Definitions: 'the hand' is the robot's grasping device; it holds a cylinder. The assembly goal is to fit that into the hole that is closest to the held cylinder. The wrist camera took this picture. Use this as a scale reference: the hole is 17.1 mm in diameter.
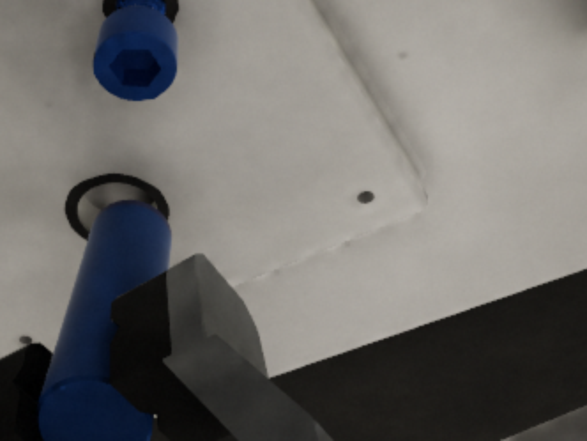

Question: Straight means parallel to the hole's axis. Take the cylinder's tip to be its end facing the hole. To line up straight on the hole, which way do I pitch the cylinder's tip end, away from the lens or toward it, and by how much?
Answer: Toward the lens, 16°
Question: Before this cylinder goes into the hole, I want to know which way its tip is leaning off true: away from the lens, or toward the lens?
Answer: Away from the lens
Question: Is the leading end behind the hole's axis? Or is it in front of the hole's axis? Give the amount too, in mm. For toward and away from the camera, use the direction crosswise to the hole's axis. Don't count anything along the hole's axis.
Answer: in front, 3.4 mm
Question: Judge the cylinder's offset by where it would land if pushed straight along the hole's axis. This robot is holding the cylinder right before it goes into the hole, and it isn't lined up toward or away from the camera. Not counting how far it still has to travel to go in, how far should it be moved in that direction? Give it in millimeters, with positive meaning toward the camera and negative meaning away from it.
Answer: -3.4 mm
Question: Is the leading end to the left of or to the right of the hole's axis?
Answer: right
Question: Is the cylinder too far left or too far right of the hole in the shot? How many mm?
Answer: Right, 3.2 mm
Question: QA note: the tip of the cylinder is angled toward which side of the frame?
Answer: Right
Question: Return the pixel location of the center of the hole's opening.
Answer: [117, 213]
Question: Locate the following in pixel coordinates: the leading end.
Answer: [131, 234]
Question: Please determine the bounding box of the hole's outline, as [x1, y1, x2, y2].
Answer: [77, 182, 158, 241]
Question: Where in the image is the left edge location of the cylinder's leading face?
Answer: [91, 229]
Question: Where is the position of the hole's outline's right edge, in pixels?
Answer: [158, 216]
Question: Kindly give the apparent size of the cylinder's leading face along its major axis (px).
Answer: 81 px
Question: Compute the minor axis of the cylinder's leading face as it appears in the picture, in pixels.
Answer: 70 px
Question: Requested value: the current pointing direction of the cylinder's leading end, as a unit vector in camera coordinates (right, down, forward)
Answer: [0.08, -0.34, 0.94]
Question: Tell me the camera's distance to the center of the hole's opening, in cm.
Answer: 15.8 cm
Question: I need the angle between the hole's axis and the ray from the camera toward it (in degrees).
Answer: 45°
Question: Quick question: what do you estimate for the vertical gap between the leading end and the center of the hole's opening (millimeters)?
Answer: 9.1 mm
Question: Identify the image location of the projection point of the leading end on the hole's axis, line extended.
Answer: [114, 245]
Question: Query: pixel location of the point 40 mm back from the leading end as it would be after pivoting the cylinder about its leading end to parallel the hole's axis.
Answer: [117, 425]
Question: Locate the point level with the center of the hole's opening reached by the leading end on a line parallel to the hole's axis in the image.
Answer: [134, 202]
